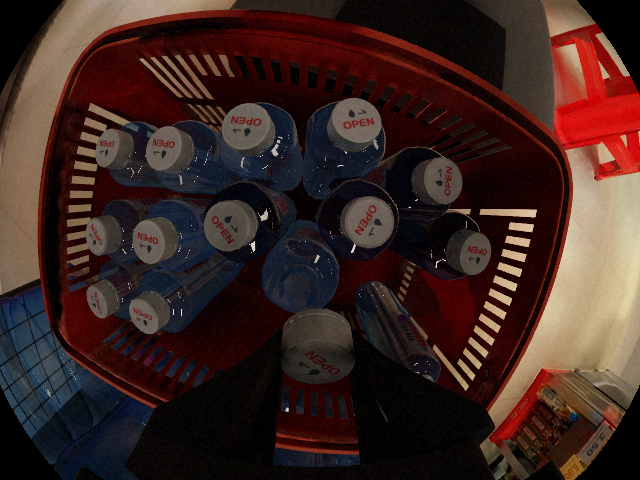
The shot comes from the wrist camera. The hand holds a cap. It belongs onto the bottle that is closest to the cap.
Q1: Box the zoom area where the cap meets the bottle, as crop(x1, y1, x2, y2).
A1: crop(220, 230, 380, 390)
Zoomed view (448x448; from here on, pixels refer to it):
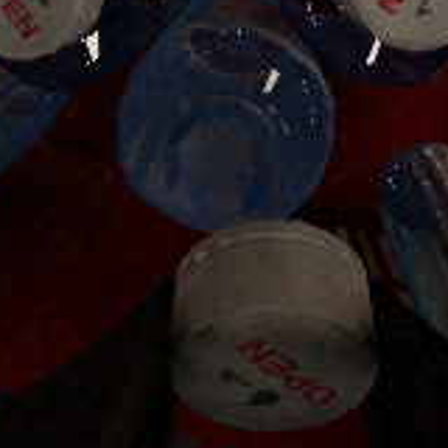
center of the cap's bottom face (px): (271, 289)
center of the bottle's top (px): (219, 172)
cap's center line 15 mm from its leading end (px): (273, 358)
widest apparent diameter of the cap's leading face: 190 px
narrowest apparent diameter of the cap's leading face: 130 px
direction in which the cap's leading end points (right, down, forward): [-0.03, -0.41, 0.91]
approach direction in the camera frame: [-0.04, -0.15, 0.99]
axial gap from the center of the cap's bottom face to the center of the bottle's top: 43.6 mm
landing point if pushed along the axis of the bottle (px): (266, 191)
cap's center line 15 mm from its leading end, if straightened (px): (274, 340)
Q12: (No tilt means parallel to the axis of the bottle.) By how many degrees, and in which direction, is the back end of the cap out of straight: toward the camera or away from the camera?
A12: 15°, away from the camera
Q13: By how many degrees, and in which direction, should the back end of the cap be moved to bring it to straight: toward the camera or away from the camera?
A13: 15°, toward the camera
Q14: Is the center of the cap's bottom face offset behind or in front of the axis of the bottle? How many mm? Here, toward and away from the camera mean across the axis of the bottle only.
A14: behind, 4.4 mm
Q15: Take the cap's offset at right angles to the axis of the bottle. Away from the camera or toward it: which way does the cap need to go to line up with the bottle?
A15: toward
